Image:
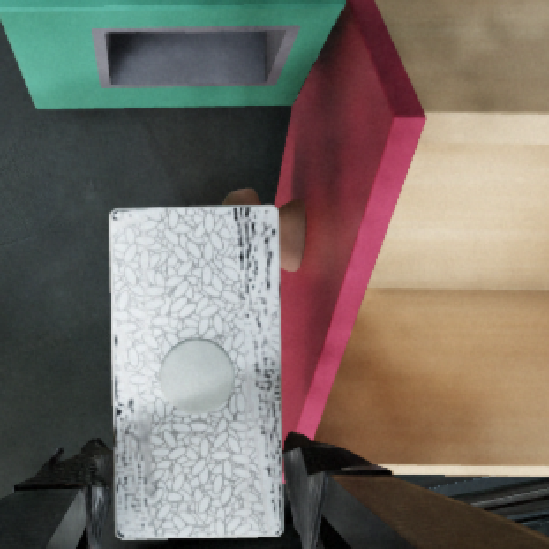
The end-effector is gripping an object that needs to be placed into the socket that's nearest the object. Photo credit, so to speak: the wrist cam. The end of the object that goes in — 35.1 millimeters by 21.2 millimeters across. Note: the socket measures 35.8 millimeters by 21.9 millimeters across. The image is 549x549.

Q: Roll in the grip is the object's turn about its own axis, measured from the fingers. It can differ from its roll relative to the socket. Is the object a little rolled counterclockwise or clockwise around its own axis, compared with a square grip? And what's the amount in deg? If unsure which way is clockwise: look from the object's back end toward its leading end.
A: 0°
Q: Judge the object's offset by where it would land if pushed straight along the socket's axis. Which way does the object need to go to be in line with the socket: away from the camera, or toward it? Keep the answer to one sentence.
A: It needs to go toward the camera.
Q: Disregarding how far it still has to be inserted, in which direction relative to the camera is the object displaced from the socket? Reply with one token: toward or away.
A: away
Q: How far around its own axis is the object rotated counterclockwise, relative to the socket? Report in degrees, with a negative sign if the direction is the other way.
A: 1
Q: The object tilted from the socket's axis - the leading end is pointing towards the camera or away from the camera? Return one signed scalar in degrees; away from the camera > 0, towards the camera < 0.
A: 0
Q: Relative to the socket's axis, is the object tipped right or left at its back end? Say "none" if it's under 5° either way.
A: none
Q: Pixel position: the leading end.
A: (191, 218)
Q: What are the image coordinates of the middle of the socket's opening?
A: (191, 59)
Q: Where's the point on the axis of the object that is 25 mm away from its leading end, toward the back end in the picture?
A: (193, 332)
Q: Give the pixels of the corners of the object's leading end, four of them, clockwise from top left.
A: (109, 207), (279, 202), (263, 227), (117, 231)
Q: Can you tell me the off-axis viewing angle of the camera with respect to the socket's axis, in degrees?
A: 64
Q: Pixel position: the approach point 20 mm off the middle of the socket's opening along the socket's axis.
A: (193, 156)
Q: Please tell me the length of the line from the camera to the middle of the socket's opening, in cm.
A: 15.9 cm
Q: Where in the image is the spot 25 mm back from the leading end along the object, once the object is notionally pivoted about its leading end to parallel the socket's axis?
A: (193, 332)
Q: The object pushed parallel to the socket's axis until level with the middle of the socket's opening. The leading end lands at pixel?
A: (189, 65)
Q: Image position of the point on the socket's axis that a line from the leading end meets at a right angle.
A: (194, 215)
